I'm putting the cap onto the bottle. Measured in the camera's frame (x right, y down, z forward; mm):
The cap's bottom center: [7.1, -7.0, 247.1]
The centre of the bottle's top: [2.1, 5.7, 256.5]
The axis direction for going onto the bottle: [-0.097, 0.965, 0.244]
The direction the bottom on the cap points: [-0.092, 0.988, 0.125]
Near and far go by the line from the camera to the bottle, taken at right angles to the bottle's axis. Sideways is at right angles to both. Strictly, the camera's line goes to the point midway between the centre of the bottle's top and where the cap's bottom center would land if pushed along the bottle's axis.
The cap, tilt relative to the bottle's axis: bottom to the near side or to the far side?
Near side
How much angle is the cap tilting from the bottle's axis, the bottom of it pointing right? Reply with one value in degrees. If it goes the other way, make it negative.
0.5
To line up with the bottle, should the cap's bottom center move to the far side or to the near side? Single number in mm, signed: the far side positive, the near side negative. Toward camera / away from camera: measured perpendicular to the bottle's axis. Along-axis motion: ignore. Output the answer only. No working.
6
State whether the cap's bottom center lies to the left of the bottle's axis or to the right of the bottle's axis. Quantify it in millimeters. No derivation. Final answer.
Right, 4 mm
